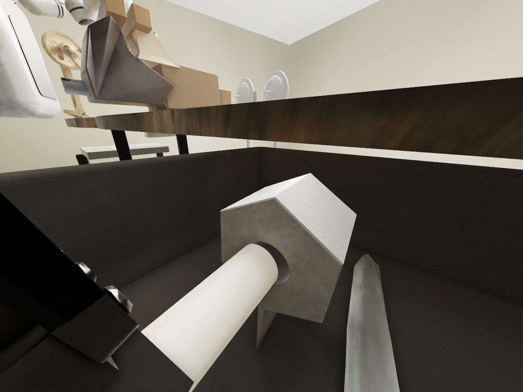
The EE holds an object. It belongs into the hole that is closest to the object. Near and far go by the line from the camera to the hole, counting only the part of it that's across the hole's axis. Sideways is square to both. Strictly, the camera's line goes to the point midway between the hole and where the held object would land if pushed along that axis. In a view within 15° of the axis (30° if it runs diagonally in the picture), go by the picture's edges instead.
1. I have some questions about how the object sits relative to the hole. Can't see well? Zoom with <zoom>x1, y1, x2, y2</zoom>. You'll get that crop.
<zoom>140, 190, 340, 390</zoom>
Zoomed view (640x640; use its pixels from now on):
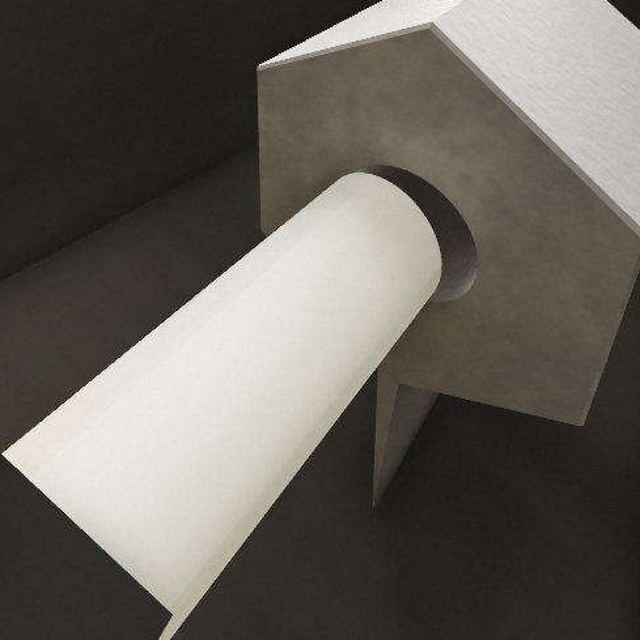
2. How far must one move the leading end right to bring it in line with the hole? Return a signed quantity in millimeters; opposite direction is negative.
2.0
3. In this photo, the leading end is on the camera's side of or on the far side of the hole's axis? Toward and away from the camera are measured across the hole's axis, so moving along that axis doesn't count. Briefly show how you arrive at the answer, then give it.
Leading end at (381, 236), hole at (404, 234)
Gap along the axis ≈ 4.0 mm
Pushed straight in, it lands at (398, 217)
Its miss has a component of 7.0 px towards the camera
Scale that way ≈ 4.89 px/mm
Offset = 7.0 / 4.89 = 1.4 mm
Answer: camera's side
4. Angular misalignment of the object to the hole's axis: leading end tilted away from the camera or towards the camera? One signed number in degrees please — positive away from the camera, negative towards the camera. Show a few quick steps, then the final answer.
If it were straight, the object would be seen about 52° from end-on
It's seen about 51° from end-on
Its rear end leans 52 - 51 = 1° towards the camera, so its leading end points away from the camera
Answer: 1
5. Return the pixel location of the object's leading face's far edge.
(353, 269)
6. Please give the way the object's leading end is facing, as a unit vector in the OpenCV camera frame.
[0.56, -0.27, 0.79]
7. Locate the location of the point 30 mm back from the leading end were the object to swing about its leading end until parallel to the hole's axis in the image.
(192, 450)
